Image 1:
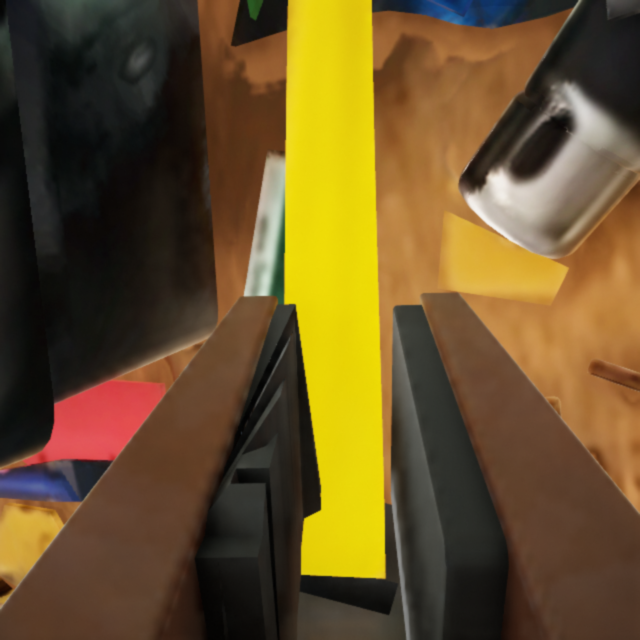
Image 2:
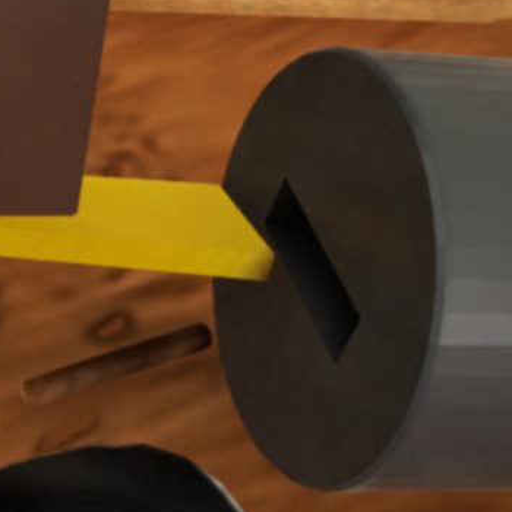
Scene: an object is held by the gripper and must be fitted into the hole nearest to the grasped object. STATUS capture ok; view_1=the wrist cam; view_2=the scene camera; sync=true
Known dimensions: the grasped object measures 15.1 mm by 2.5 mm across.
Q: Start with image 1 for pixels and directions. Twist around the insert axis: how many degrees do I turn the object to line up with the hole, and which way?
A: 18°, clockwise

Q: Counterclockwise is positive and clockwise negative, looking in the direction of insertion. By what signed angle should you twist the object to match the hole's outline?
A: -18°
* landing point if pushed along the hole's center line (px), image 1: [337, 603]

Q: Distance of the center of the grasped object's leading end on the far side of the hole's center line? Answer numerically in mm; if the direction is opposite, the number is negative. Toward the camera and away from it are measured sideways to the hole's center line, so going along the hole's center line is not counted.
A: -3

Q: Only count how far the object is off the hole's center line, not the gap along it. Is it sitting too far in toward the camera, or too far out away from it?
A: Too far in toward the camera
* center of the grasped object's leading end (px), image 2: [242, 230]
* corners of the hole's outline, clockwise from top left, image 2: [285, 176], [360, 318], [335, 365], [264, 223]
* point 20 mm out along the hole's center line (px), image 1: [325, 486]

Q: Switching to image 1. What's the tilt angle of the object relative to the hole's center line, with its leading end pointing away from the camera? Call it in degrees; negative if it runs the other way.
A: 1
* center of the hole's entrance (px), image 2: [309, 268]
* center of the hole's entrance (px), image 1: [337, 584]
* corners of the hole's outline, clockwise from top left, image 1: [291, 557], [398, 583], [389, 615], [277, 585]
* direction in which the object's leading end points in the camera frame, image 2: [0.98, 0.08, 0.16]
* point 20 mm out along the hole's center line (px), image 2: [101, 261]
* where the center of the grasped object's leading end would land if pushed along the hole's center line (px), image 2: [317, 233]
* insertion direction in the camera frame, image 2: [0.97, 0.04, 0.24]
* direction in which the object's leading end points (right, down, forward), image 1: [0.01, 0.90, 0.43]
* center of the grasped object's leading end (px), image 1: [333, 569]

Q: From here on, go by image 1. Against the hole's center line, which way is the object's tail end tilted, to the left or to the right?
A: right

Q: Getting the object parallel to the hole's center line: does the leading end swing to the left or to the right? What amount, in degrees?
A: right, 5°
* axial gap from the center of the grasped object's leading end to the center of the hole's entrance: 7 mm

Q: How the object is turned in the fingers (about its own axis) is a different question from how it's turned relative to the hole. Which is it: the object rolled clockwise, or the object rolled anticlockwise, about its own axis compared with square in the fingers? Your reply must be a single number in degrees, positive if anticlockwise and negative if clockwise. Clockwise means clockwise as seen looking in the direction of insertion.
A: -1
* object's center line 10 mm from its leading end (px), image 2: [133, 222]

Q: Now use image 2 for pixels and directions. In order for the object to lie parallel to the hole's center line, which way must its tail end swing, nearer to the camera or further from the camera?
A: nearer

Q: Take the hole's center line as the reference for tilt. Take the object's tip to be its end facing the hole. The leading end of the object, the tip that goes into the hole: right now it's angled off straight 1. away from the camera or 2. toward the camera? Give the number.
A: 2
